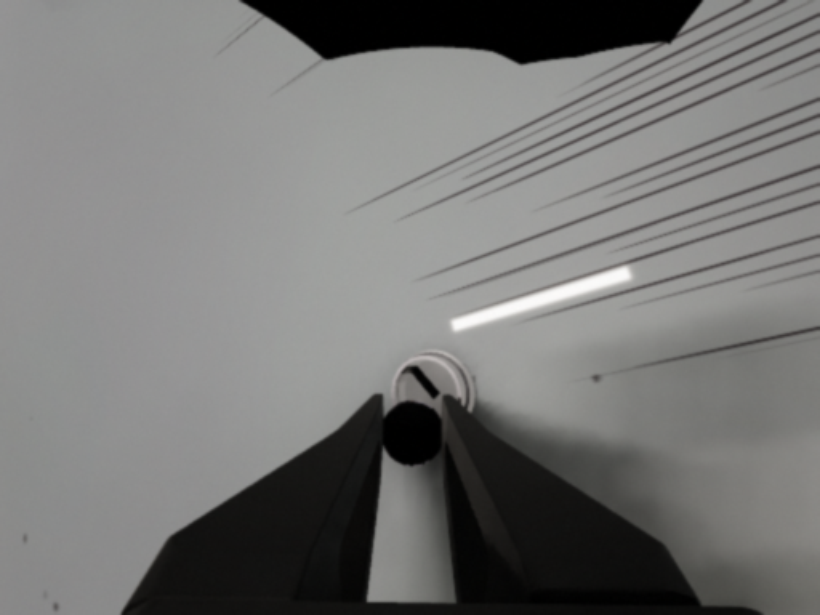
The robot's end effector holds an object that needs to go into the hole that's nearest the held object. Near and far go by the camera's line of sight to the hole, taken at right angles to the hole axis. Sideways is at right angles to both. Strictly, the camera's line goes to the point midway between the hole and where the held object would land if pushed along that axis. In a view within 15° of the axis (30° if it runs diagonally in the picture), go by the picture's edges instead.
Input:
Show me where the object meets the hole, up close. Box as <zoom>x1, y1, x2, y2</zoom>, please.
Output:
<zoom>300, 360, 510, 570</zoom>
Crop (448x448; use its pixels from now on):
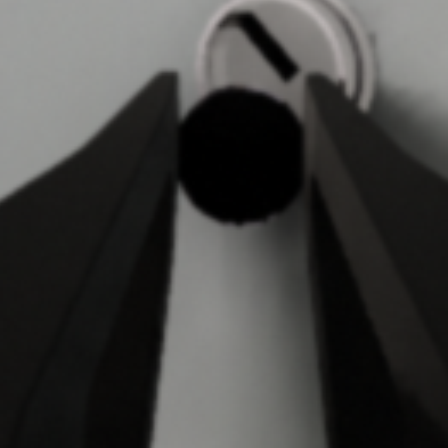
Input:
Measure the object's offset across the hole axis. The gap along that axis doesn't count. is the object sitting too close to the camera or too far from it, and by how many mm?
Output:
too far from the camera, 6.4 mm
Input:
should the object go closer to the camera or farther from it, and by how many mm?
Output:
closer to the camera, 6.4 mm
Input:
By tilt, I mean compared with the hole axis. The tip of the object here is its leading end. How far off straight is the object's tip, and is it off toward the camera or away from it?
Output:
25°, away from the camera
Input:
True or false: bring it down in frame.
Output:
False
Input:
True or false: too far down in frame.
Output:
True
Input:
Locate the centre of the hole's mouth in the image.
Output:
[267, 72]
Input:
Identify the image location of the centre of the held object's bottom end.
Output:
[241, 152]
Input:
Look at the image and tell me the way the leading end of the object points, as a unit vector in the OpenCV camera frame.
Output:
[0.00, 0.15, 0.99]
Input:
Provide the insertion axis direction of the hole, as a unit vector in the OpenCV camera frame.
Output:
[0.43, 0.10, 0.90]
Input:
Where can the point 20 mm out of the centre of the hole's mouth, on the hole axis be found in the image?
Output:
[208, 87]
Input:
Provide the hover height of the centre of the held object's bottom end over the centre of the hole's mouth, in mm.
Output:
4.6 mm
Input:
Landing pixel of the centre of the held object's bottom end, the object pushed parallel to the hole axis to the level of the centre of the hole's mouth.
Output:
[253, 146]
